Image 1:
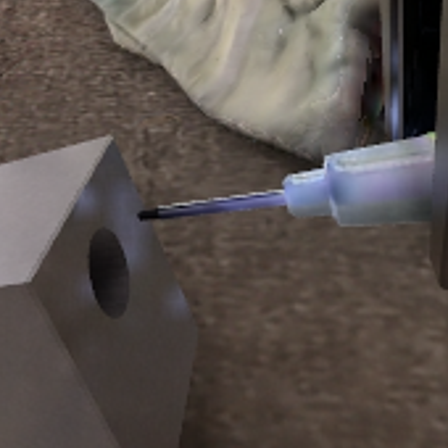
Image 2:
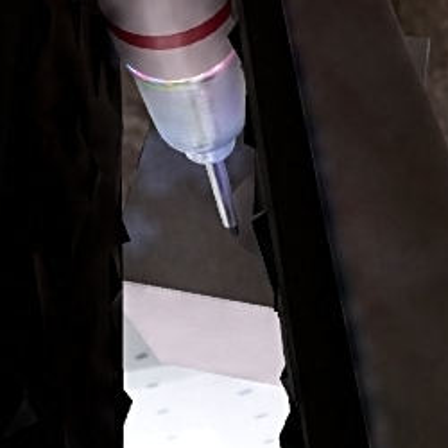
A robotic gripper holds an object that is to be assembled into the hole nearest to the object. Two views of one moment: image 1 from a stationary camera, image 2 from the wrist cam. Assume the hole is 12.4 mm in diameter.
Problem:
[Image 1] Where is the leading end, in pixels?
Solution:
(137, 216)

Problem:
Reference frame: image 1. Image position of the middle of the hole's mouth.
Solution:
(110, 272)

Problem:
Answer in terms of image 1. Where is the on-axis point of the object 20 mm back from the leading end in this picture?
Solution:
(295, 195)

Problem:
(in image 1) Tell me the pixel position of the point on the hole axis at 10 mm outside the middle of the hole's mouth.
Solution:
(178, 262)

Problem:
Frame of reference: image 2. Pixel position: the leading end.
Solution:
(234, 233)

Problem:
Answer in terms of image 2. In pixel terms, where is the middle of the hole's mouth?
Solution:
(278, 212)

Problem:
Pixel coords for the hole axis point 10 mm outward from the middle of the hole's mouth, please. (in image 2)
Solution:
(274, 179)

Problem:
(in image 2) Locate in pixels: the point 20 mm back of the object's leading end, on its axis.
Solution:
(208, 139)

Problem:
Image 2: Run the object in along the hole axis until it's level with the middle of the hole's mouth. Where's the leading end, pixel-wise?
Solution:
(237, 249)

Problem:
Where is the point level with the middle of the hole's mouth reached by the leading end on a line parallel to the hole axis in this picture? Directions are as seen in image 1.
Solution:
(102, 222)

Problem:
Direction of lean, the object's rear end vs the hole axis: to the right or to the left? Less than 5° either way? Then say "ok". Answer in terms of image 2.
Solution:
ok

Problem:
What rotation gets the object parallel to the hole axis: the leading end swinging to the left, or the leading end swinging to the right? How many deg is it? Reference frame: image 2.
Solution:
1° left

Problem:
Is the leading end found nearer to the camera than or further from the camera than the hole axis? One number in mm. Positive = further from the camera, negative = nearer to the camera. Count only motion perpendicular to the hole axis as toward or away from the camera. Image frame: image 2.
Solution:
-3.9

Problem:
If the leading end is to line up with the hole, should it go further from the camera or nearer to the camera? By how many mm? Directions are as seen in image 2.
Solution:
3.9 mm further

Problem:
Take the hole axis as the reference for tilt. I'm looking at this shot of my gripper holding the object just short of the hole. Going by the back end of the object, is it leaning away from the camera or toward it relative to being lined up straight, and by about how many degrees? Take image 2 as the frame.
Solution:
Away from the camera, 6°

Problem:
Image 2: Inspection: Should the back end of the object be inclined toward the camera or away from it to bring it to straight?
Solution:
The back end should be inclined 6° toward the camera.

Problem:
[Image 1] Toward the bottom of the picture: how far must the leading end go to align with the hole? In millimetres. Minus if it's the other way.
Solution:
+6.9

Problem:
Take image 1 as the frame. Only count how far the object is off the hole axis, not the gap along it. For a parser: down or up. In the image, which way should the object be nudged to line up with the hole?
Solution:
down
